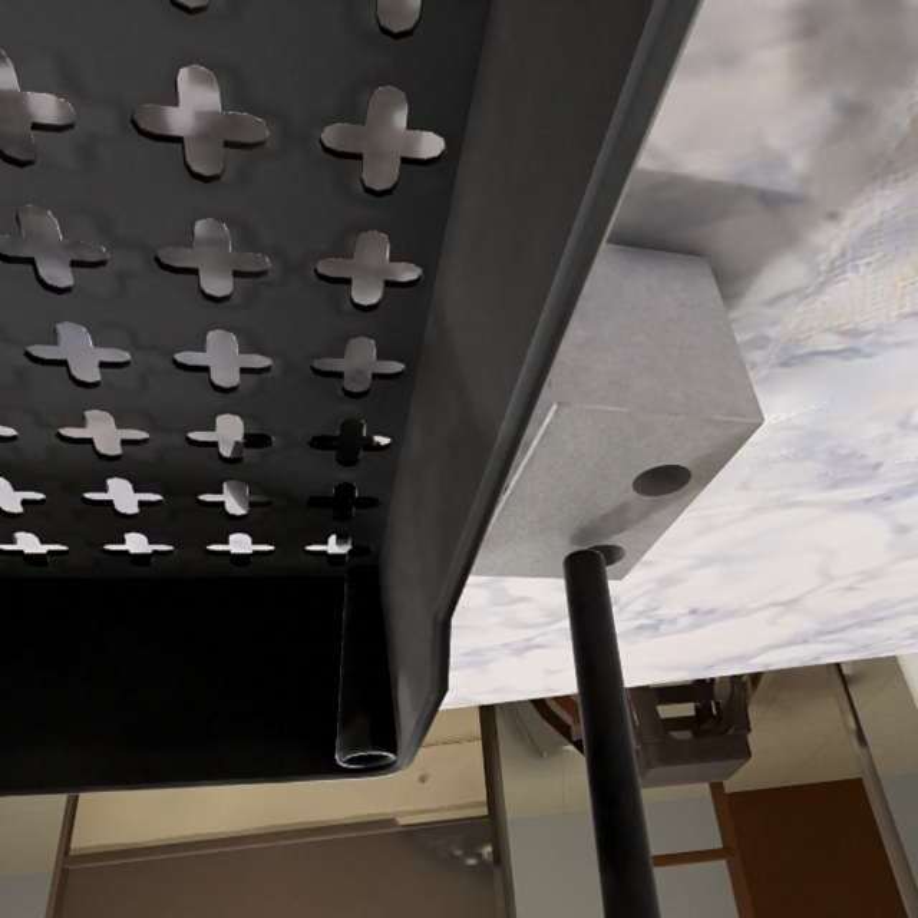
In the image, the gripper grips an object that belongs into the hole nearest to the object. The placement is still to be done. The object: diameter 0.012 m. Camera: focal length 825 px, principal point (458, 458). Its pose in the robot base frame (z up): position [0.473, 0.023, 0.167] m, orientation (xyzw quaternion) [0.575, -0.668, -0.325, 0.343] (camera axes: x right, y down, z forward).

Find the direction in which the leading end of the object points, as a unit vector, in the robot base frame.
[-0.12, -0.05, -0.99]

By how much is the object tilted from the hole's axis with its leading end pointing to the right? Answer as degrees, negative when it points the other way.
2

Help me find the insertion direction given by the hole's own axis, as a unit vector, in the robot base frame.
[0.00, 0.00, -1.00]

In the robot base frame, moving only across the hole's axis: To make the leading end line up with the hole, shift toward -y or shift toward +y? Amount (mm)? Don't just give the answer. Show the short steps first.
Move to the right ≈ 5.1 mm, along [0.11, -0.99, 0.00]
Move away from the viewer ≈ 13.1 mm, along [-0.99, -0.11, 0.00]
y: 5.1 × -0.99 + 13.1 × -0.11 = -6.5 mm
So: -y, 6.5 mm

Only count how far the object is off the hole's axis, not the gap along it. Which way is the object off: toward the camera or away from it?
Toward the camera, 13.1 mm.

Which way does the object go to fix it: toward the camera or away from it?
Away from the camera, 13.1 mm.

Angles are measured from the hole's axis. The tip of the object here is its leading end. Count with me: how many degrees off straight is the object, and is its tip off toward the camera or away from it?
7 degrees, away from the camera.

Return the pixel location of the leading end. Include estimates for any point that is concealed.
(583, 560)

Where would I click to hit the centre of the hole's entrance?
(600, 556)

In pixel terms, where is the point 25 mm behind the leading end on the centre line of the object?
(593, 639)

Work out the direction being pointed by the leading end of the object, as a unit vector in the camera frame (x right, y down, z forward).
[-0.02, -0.76, 0.65]

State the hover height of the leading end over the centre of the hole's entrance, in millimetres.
6.5 mm

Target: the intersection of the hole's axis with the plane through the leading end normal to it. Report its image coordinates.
(604, 576)

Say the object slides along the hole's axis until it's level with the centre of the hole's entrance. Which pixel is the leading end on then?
(579, 540)
